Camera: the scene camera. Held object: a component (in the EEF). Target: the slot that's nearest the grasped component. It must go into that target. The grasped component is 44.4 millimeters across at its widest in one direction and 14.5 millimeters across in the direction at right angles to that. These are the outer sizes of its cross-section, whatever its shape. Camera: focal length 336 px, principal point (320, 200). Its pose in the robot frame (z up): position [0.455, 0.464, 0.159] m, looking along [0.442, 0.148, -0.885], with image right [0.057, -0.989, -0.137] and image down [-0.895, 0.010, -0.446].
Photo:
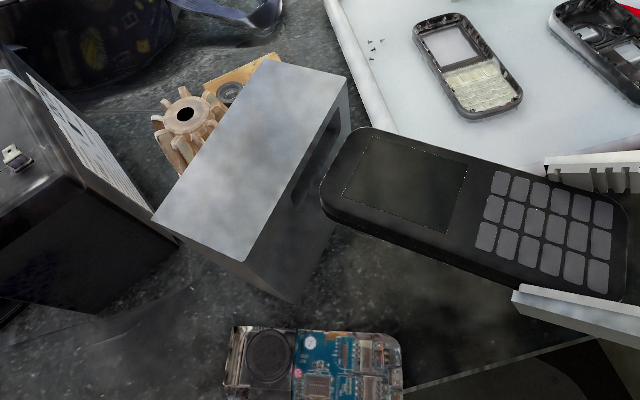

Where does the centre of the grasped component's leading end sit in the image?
(334, 166)

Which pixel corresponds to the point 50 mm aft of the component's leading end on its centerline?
(453, 205)

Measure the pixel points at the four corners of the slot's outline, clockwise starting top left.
(338, 104), (342, 129), (297, 213), (288, 195)

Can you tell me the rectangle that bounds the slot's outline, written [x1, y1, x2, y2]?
[288, 104, 342, 213]

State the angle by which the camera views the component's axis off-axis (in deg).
73°

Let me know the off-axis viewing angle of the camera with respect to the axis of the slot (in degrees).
70°

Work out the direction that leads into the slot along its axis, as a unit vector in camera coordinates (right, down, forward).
[-0.89, -0.33, 0.30]

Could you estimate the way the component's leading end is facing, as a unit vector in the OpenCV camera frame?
[-0.89, -0.33, 0.30]

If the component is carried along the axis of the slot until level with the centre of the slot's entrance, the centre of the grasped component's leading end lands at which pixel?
(319, 161)

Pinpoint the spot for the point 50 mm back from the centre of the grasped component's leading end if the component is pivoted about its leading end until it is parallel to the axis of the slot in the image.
(453, 205)

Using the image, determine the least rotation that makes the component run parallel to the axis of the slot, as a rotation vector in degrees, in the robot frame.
[0, 0, 0]

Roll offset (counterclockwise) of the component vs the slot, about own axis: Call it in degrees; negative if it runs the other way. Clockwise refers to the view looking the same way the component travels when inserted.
-7

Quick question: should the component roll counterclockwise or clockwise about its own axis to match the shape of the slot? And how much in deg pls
Counterclockwise, 7°

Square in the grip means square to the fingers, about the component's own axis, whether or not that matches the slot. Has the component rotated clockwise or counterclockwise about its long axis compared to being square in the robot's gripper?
Clockwise

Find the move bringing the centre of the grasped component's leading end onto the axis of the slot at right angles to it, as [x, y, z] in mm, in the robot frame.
[-0.3, 0.1, 3.1]

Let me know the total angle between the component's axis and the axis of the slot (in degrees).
0°

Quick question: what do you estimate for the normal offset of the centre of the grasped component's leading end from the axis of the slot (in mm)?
3.1 mm
